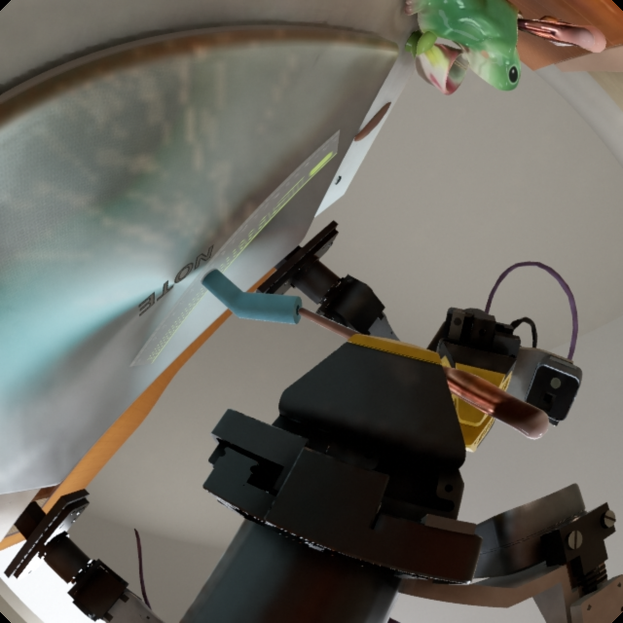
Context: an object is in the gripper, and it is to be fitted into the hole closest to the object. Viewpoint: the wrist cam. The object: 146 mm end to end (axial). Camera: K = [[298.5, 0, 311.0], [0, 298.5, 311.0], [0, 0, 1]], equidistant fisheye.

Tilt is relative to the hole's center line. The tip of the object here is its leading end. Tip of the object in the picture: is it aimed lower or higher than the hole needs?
higher

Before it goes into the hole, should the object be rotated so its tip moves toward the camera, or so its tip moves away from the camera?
It should be rotated so its tip moves toward the camera.
